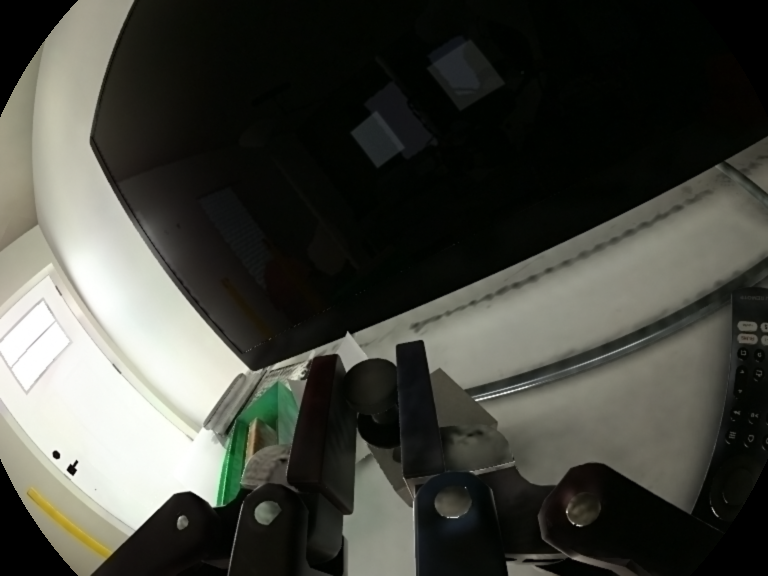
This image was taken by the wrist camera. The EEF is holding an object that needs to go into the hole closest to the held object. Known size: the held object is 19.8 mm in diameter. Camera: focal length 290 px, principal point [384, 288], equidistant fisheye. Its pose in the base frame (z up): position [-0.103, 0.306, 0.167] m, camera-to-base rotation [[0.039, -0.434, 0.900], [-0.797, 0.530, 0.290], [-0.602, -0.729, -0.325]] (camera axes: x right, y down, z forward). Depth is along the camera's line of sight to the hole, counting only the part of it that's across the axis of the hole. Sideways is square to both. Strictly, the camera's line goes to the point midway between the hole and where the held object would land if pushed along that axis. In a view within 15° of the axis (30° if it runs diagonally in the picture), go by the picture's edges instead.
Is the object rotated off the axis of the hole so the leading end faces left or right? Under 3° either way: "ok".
ok
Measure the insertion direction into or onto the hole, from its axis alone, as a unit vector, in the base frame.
[0.13, 0.37, -0.92]
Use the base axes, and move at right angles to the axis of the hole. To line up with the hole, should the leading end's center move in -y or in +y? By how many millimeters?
-y, 0.3 mm
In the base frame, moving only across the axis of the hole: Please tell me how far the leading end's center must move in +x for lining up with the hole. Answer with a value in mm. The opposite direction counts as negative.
10.1
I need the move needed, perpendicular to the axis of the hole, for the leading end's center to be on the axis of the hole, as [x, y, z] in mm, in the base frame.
[10.1, -0.3, 1.3]
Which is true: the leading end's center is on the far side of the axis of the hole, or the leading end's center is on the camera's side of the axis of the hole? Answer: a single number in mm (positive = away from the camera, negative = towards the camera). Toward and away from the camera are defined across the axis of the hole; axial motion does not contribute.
-9.6
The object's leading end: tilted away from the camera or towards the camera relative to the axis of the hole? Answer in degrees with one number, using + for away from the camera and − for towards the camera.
-0.3
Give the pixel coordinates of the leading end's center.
[389, 422]
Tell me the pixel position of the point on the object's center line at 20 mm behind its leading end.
[371, 384]
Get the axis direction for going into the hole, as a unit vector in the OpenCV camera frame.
[0.26, 0.81, 0.52]
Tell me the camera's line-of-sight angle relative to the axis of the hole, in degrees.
28.4°
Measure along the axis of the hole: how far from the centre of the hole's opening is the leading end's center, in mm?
35.1 mm
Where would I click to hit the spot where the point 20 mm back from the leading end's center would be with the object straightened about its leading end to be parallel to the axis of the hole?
[370, 384]
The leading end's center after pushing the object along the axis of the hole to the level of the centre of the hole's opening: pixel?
[411, 462]
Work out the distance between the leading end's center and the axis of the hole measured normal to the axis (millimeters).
10.2 mm
